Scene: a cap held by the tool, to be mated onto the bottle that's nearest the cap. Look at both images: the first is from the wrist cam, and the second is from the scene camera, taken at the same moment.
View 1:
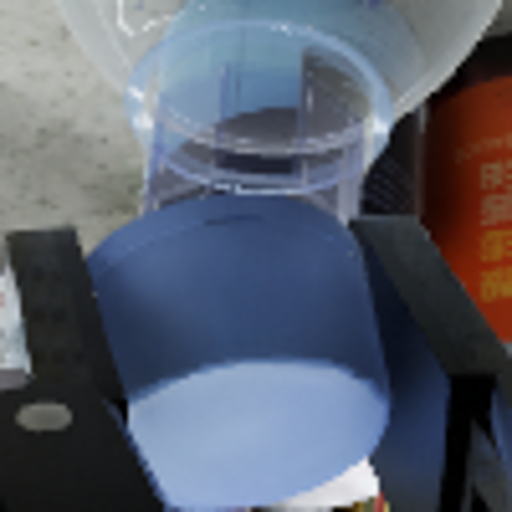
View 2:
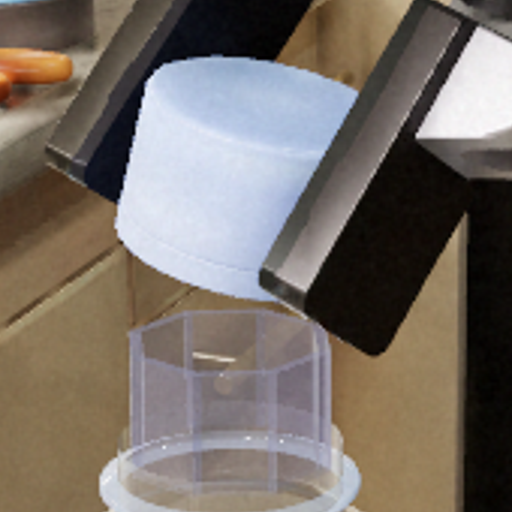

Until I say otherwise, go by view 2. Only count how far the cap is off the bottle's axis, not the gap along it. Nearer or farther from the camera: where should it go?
nearer
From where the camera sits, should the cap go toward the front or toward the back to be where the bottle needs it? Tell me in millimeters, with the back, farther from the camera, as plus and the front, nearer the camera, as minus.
-5.7 mm
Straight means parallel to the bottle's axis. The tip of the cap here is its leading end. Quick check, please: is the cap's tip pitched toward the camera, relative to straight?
No
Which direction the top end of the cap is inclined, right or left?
It is inclined to the right.
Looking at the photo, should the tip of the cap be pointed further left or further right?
It should be pointed further right.
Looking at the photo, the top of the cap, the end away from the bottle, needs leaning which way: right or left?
left
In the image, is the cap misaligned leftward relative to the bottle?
No
